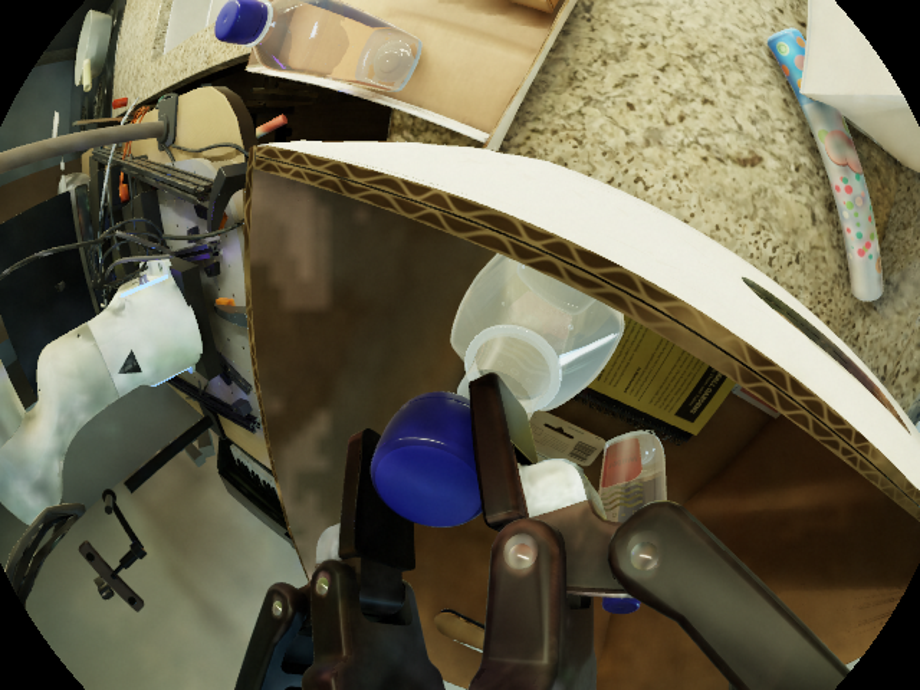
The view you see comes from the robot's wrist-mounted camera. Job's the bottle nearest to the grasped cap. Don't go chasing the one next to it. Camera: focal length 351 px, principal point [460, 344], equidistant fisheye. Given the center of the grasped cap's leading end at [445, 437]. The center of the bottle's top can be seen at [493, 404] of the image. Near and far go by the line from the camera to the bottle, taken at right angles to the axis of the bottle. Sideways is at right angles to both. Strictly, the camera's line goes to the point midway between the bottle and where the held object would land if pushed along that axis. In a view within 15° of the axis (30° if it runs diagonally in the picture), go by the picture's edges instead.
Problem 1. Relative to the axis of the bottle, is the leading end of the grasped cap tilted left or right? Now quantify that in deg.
9° left
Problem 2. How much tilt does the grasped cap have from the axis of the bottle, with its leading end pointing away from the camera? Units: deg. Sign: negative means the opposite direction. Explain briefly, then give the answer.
If it were straight, the grasped cap would be seen about 50° from end-on
It's seen about 36° from end-on
Its tail end leans 50 - 36 = 14° closer to the camera, so its leading end points farther from the camera
=> 14
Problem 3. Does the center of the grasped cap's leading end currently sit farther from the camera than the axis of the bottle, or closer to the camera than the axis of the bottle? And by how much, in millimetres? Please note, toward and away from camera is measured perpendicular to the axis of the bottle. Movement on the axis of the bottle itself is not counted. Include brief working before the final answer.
Leading end at [445, 437], bottle at [493, 404]
Gap along the axis ≈ 12.0 mm
Pushed straight on, it lands at [462, 412]
Its miss has a component of 23.7 px farther from the camera
Scale that way ≈ 2.48 px/mm
Offset = 23.7 / 2.48 = 9.6 mm
=> 9.6 mm farther
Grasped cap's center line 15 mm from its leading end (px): [434, 470]
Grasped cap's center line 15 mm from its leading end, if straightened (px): [420, 474]
